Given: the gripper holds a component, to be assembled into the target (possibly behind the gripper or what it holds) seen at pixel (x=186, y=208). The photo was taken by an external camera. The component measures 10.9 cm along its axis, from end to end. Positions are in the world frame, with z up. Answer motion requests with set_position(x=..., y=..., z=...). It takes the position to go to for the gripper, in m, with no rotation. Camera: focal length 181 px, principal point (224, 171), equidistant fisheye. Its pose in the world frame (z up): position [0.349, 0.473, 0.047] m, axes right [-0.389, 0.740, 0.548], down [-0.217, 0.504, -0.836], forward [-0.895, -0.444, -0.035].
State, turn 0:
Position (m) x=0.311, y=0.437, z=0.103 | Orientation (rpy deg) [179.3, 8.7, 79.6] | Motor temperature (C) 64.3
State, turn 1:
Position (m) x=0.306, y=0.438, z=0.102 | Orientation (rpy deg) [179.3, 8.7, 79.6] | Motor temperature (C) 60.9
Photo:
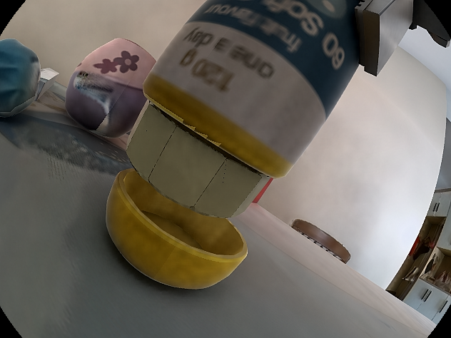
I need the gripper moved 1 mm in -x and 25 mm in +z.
set_position(x=0.305, y=0.438, z=0.127)
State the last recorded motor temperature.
60.9 C
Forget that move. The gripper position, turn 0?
x=0.311, y=0.437, z=0.103
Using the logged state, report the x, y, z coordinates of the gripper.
x=0.306, y=0.438, z=0.102
